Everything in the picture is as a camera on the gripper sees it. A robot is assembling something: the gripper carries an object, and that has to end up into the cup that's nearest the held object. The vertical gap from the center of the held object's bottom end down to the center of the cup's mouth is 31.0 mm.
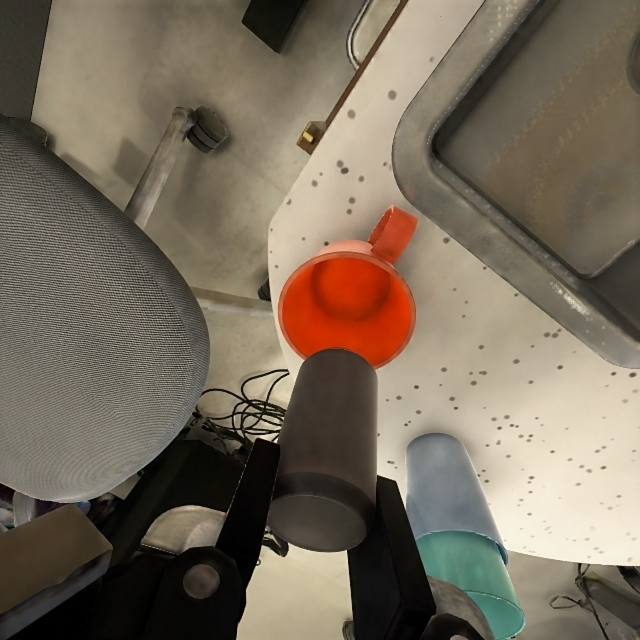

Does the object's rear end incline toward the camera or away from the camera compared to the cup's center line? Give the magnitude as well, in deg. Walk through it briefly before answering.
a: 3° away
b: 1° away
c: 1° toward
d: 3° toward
If it were straight, the object would be seen about 37° from end-on
It's seen about 40° from end-on
Its rear end leans 40 - 37 = 3° away from the camera, so its leading end points toward the camera
Answer: a

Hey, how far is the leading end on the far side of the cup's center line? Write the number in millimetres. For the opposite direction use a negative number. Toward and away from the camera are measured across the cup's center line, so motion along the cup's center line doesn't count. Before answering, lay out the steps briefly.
Leading end at [338, 374], cup at [345, 319]
Gap along the axis ≈ 31.0 mm
Pushed straight in, it lands at [344, 330]
Its miss has a component of 11.6 px away from the camera
Scale that way ≈ 2.05 px/mm
Offset = 11.6 / 2.05 = 5.7 mm
Answer: 5.7
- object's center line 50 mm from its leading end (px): [317, 508]
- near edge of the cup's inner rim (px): [353, 258]
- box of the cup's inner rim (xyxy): [282, 258, 410, 370]
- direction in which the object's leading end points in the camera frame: [0.14, -0.51, 0.85]
